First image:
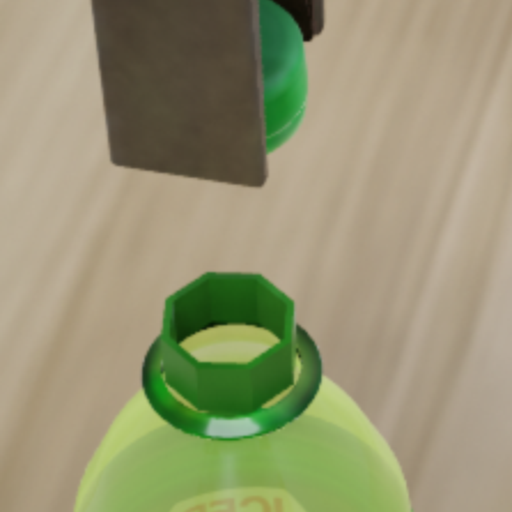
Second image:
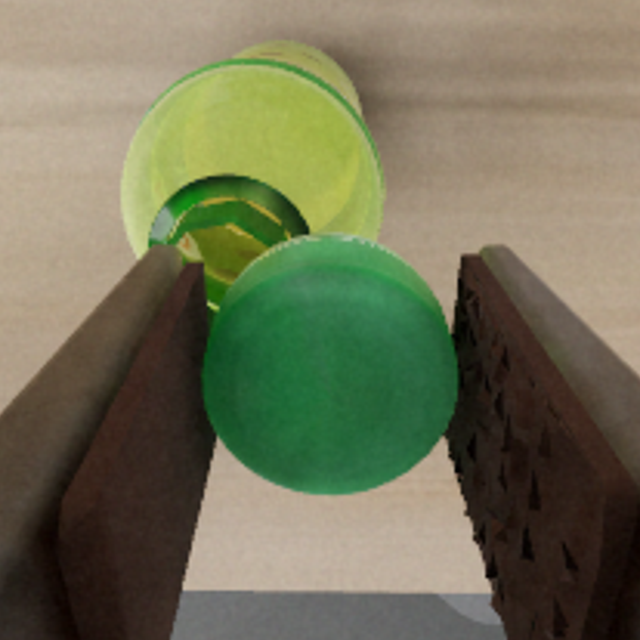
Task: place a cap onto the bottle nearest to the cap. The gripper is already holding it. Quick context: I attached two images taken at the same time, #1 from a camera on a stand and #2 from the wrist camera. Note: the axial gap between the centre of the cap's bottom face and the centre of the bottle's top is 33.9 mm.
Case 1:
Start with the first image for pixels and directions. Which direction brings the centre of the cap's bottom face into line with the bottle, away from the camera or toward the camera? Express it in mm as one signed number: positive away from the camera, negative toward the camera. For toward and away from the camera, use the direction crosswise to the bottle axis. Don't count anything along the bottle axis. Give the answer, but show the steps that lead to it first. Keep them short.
The first image: leading end at [223, 106], bottle at [228, 319]
The second image: leading end at [329, 341], bottle at [223, 283]
Let g be the gap along the axis, d the offset away from the first image's camera, and s the offset to the right in the first image
s ≈ 1.7 mm
In the first image it looks 37.1 mm out along the axis: 0.68 g + 0.73 d = 37.1
In the second image it looks 1.9 mm out along the axis: 0.36 g - 0.61 d + 0.7 s = 1.9
Solving: g = 34.2 mm, d = 19.0 mm
Final answer: -19.0

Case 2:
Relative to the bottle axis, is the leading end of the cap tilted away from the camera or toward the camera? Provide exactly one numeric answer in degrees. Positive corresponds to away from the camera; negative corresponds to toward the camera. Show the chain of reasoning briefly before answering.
If it were straight, the cap would be seen about 46° from end-on
It's seen about 47° from end-on
Its back end leans 47 - 46 = 1° away from the camera, so its leading end points toward the camera
Final answer: -1

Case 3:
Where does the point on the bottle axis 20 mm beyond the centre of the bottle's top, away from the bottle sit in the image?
[222, 241]

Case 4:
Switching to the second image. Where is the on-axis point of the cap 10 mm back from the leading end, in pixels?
[330, 375]

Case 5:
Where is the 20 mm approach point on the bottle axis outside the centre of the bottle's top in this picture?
[205, 328]

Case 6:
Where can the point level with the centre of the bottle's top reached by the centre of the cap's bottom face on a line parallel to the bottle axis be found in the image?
[329, 260]

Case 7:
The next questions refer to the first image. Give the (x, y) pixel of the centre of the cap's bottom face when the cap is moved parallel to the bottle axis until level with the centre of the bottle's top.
[232, 241]

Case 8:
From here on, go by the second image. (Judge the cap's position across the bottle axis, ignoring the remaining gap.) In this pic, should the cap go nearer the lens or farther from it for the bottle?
Farther
